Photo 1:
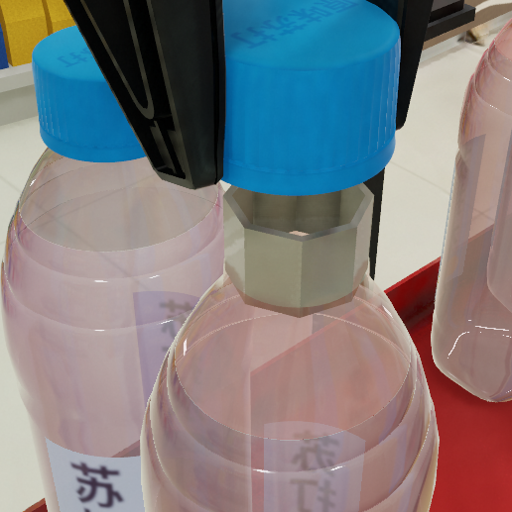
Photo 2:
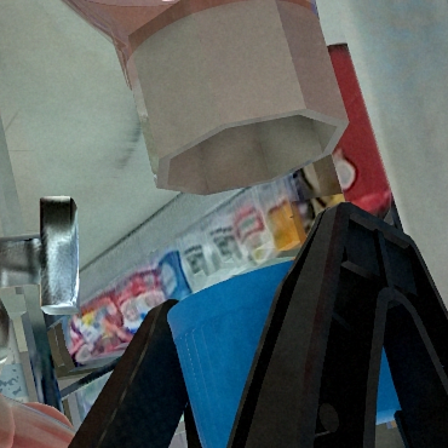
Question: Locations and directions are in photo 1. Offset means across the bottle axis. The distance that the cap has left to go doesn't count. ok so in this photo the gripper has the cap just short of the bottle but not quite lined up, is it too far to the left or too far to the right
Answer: too far to the left

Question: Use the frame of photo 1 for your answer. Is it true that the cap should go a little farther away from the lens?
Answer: Yes

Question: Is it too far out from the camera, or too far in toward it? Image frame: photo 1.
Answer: Too far in toward the camera, 8 mm.
